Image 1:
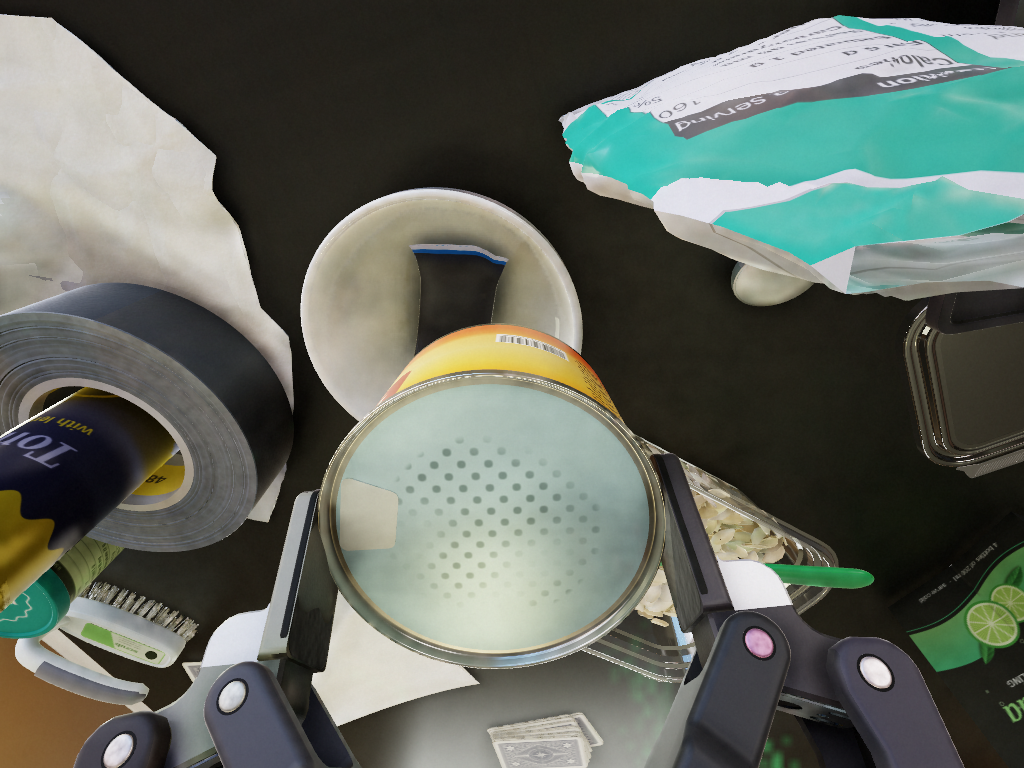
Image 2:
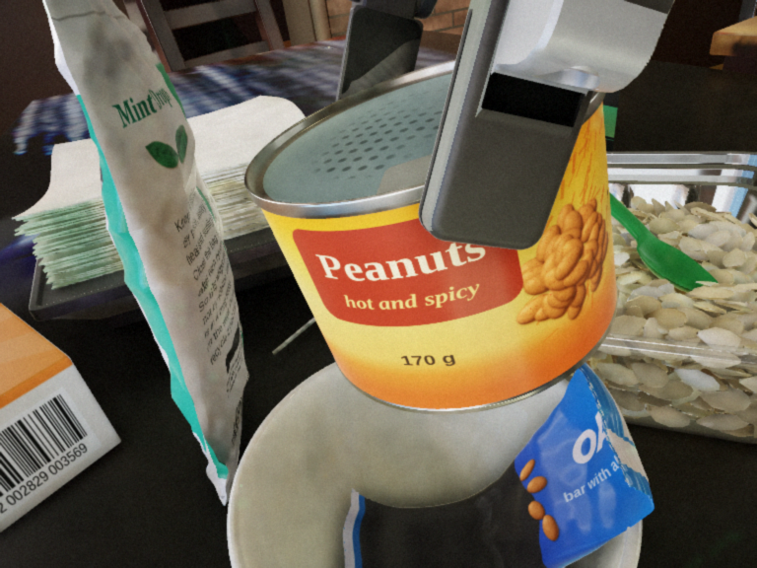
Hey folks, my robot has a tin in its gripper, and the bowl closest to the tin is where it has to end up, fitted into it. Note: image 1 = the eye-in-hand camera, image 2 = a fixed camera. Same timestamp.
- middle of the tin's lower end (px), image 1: (499, 435)
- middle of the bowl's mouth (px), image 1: (441, 341)
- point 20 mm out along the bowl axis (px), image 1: (432, 362)
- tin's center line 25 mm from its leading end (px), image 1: (496, 469)
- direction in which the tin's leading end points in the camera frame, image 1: [0.00, -0.32, 0.95]
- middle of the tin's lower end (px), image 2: (464, 304)
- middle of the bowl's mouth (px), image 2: (423, 464)
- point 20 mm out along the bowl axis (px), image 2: (416, 418)
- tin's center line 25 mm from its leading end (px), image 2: (444, 234)
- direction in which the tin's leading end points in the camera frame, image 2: [0.30, 0.79, 0.53]
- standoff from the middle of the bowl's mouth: 35 mm
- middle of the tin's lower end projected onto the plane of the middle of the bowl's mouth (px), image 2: (468, 388)
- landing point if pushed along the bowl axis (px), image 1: (503, 389)

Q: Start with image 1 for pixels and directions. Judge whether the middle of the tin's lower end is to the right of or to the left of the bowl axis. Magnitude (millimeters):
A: 30 mm right

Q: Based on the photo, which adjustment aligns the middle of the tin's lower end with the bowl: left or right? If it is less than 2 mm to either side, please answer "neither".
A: left

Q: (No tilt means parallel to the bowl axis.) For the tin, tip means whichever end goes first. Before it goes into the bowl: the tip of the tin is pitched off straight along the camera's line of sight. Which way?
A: Away from the lens

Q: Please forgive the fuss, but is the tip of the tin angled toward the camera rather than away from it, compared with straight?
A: No

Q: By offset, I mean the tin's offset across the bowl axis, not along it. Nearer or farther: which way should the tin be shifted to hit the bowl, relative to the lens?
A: Nearer

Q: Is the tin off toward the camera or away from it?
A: away

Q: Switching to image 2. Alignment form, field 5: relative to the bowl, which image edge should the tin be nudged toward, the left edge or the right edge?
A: Left edge

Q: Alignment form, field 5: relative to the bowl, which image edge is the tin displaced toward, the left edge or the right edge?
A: Right edge
